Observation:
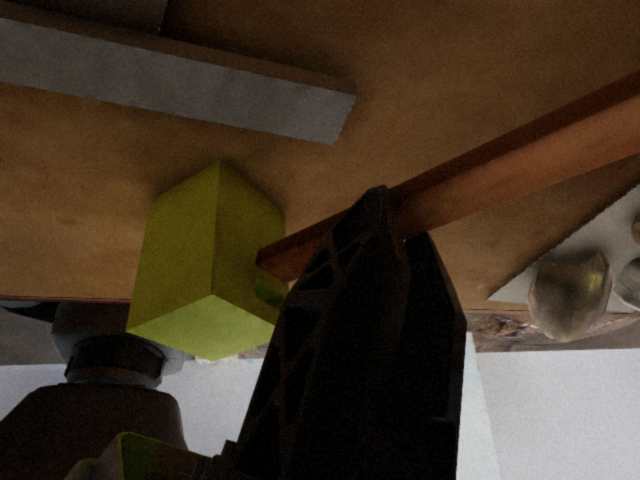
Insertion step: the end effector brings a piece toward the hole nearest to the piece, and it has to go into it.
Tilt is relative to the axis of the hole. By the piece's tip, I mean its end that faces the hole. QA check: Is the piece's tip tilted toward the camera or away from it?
The tip is tilted 14.4° away from the camera.
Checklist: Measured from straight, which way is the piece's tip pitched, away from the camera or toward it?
The tip is pitched 14.4° away from the camera.
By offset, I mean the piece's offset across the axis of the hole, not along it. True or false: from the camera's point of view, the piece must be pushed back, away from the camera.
False
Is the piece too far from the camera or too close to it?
Too far from the camera, by 1.2 mm.
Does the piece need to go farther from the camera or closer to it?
Closer to the camera, by 1.2 mm.
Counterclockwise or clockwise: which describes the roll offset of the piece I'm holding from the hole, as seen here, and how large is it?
Clockwise, 7.2°.
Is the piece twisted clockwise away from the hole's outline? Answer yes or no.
Yes
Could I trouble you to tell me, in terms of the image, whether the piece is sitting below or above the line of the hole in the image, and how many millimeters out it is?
Above, 9.6 mm
